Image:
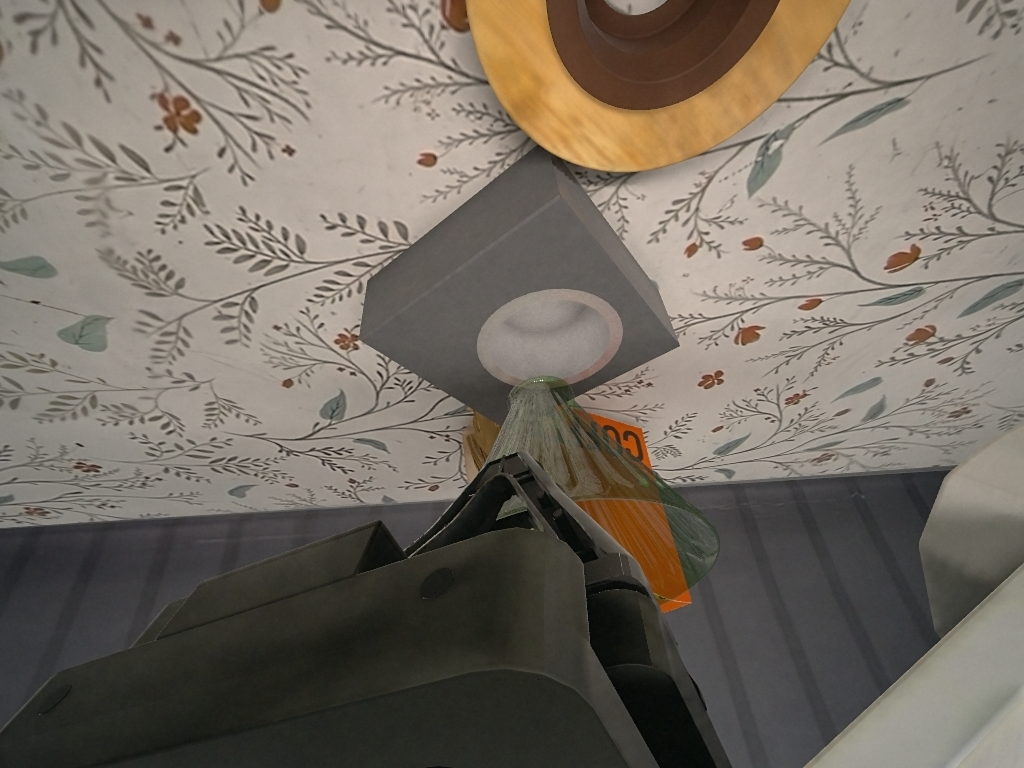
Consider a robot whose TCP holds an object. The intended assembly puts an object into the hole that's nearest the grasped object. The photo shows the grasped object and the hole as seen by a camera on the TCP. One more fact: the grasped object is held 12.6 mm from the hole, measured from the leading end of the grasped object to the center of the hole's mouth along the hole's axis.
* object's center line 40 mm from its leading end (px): (553, 473)
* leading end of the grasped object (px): (540, 398)

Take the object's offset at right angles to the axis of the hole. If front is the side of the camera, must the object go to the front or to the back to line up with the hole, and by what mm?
To the front, 20.5 mm.

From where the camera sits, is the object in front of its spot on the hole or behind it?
behind
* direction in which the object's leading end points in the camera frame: [-0.08, -0.70, 0.71]
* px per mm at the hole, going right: 2.4
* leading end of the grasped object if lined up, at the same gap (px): (553, 367)
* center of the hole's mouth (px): (549, 344)
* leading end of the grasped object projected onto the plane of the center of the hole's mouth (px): (537, 376)

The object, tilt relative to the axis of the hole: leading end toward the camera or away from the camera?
away

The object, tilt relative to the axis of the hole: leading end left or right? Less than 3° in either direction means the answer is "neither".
neither
